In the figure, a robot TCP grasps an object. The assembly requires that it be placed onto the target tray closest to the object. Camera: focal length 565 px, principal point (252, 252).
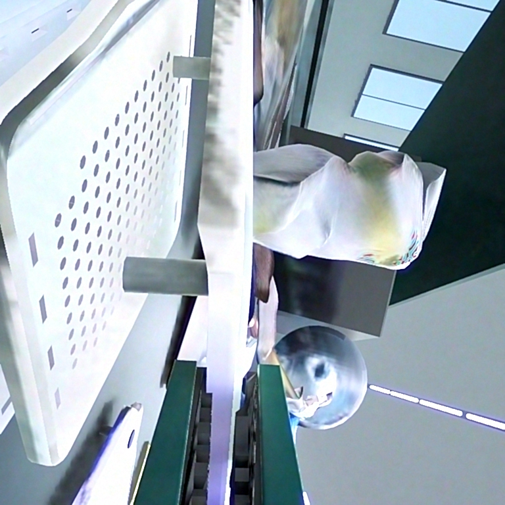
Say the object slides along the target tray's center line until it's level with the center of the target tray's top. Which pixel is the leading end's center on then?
(109, 255)

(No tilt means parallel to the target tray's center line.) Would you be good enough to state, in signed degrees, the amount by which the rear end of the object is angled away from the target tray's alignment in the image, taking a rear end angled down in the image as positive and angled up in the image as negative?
-12.0°

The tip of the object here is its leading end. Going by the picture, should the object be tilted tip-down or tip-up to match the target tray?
tip-up

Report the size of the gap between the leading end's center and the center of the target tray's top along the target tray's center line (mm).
15.7 mm

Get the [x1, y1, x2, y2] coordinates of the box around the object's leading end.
[120, 50, 180, 498]

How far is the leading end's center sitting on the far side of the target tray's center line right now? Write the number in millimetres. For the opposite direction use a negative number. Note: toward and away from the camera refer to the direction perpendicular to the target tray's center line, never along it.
-8.8

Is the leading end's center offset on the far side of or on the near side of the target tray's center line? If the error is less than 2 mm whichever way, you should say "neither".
near side

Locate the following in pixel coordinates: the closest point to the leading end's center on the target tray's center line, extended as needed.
(182, 216)

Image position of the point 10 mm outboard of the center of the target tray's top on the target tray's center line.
(164, 211)

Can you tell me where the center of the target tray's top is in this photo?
(132, 203)

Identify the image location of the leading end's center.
(162, 269)

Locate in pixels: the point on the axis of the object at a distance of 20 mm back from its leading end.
(234, 273)

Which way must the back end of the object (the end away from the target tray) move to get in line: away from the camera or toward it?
Toward it

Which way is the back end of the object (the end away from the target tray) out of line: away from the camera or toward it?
Away from the camera

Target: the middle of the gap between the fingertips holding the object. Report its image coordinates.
(224, 416)

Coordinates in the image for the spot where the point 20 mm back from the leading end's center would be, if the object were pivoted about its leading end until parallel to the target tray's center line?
(231, 288)

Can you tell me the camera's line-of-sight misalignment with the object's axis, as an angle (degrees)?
83.6°

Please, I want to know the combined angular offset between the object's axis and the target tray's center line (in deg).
13.3°
